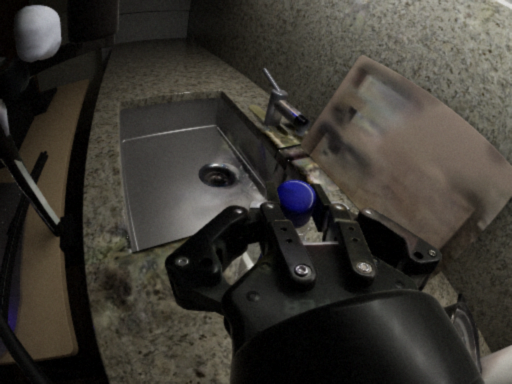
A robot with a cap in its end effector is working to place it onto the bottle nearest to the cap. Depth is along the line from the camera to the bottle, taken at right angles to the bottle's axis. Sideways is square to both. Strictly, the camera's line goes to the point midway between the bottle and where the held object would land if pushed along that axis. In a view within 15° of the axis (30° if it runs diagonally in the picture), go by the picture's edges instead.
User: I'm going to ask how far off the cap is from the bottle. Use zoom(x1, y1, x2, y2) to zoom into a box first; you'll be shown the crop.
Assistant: zoom(240, 150, 340, 250)
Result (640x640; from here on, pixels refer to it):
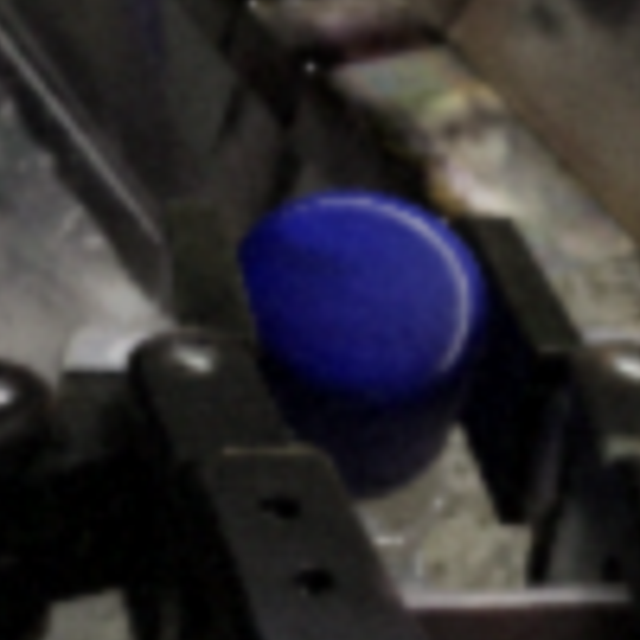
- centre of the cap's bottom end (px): [333, 393]
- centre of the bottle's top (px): [356, 462]
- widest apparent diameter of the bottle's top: 197 px
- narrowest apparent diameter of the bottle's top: 147 px
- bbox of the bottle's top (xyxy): [261, 384, 448, 547]
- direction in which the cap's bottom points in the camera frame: [0.00, 0.59, 0.81]
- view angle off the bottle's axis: 41.8°
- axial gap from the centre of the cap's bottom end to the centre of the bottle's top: 8.3 mm
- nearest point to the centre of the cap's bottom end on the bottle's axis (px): [378, 423]
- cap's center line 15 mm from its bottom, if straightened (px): [373, 313]
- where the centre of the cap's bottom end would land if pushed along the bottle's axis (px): [313, 434]
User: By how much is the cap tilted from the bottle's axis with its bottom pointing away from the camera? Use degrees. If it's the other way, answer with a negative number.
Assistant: 12.1
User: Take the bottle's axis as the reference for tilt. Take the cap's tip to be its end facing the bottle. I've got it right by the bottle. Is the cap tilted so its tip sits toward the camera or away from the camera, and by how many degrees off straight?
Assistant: Tip away from the camera, 12.1°
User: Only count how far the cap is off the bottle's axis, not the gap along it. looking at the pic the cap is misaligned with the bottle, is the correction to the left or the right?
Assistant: to the right
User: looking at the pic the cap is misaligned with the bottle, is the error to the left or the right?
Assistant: to the left
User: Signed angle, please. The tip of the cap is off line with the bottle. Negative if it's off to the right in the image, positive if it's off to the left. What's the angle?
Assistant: -5.9°
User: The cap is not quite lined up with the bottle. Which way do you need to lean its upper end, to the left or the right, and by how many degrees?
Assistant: To the right, 5.9°
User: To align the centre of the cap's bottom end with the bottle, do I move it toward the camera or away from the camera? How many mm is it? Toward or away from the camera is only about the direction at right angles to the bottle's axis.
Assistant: 0.9 mm toward
